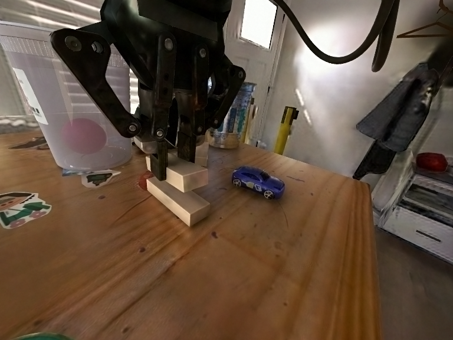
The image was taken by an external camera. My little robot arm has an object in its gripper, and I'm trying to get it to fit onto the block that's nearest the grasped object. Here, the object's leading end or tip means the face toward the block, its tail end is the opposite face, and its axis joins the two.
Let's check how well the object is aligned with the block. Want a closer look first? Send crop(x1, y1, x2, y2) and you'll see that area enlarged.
crop(130, 140, 230, 240)
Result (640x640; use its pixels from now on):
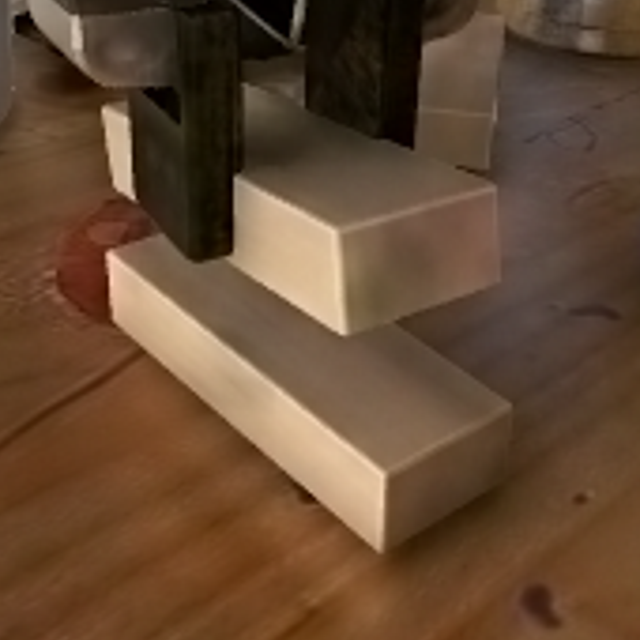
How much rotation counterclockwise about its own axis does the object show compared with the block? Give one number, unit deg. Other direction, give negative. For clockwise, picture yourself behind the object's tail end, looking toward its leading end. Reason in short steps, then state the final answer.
Across its leading end, its midline runs from (210, 253) to (358, 212)
Matched to the block, that would run from (214, 255) to (353, 210)
So it's rolled about 6° clockwise
Answer: -6
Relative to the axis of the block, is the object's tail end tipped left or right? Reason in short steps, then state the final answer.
Leading end at (287, 231)
10 mm back along its center line: (281, 169)
If it were straight, that would be at (287, 172)
The difference has a component of 6.2 px left
At about 7.02 px/mm, that's 6.2 / 7.02 = 0.9 mm
Its tail end leans asin(0.9 / 10) = 5° that way, so its leading end points right
Answer: left
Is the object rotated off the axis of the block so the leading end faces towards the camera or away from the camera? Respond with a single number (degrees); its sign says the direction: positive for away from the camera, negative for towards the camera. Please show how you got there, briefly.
If it were straight, the object would be seen about 61° from end-on
It's seen about 69° from end-on
Its tail end leans 69 - 61 = 8° away from the camera, so its leading end points towards the camera
Answer: -8
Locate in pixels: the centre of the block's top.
(296, 321)
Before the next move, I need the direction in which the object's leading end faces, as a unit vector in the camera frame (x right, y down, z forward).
[0.00, 0.94, 0.34]
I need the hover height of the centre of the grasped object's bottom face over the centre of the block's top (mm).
16.9 mm
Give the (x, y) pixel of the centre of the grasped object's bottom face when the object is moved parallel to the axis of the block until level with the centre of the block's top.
(288, 325)
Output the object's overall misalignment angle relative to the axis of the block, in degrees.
10 degrees
